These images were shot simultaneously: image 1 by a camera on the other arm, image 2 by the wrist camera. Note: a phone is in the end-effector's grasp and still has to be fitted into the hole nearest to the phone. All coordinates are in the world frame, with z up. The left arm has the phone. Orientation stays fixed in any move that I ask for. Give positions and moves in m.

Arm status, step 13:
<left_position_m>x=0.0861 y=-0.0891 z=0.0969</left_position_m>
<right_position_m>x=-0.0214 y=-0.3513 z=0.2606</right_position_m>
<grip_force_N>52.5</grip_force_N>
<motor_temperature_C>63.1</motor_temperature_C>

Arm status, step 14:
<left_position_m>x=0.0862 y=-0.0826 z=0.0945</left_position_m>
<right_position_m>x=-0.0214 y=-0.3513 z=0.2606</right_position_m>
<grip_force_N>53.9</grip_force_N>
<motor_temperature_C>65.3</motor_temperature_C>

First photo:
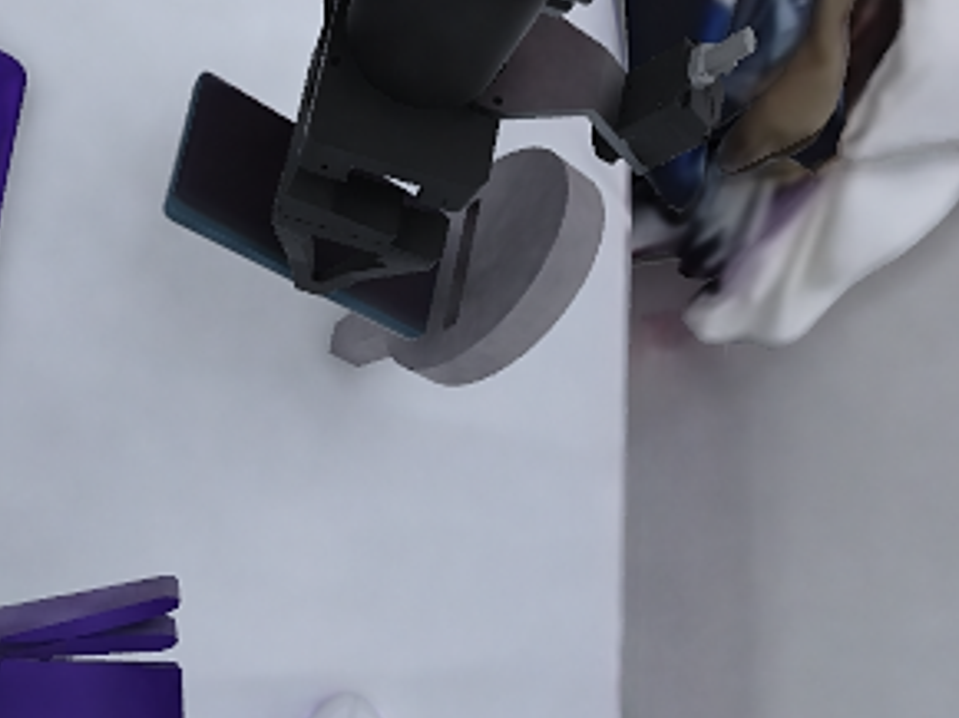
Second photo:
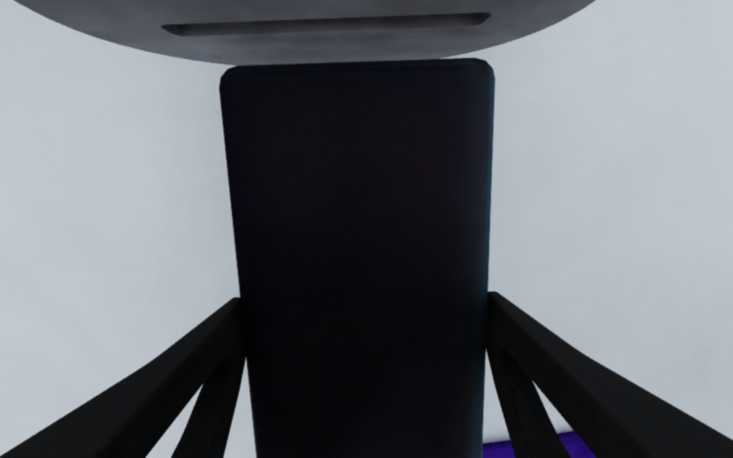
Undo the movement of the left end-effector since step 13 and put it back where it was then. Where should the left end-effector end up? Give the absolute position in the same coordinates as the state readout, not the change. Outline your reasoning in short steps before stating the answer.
Now at x=0.0862 y=-0.0826 z=0.0945
Move by x=-0.0001 y=-0.0065 z=0.0024
x: 0.0862 - 0.0001 = 0.0861
y: -0.0826 - 0.0065 = -0.0891
z: 0.0945 + 0.0024 = 0.0969
So: x=0.0861 y=-0.0891 z=0.0969
